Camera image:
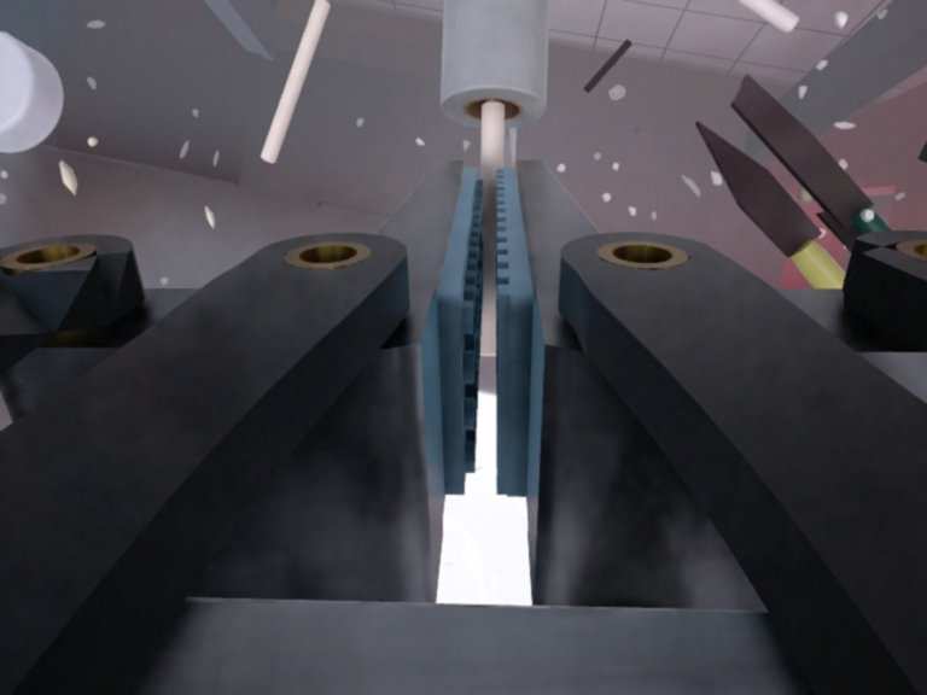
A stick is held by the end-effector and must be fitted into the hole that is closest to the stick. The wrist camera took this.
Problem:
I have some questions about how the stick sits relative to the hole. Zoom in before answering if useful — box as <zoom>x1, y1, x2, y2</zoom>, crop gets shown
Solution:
<zoom>390, 30, 650, 290</zoom>
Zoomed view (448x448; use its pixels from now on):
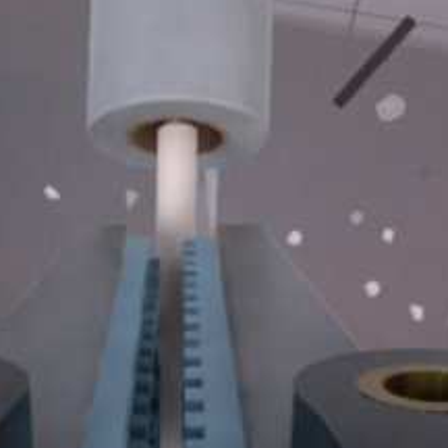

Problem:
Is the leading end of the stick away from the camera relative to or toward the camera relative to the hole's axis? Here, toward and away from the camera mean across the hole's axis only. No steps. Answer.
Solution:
toward

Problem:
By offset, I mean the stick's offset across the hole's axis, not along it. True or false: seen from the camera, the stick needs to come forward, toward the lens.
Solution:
False

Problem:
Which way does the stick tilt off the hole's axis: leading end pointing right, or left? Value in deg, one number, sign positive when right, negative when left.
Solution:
-1

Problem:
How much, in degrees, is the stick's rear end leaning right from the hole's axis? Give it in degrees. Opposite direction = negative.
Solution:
1

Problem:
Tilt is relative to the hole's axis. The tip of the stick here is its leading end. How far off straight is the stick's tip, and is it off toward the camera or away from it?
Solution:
2°, toward the camera
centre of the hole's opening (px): [177, 138]
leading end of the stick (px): [177, 126]
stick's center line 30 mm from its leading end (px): [172, 411]
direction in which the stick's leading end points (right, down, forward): [0.02, -1.00, -0.01]

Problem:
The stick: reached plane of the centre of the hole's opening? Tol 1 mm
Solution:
yes
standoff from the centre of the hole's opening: 0.2 mm
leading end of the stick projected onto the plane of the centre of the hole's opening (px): [177, 125]
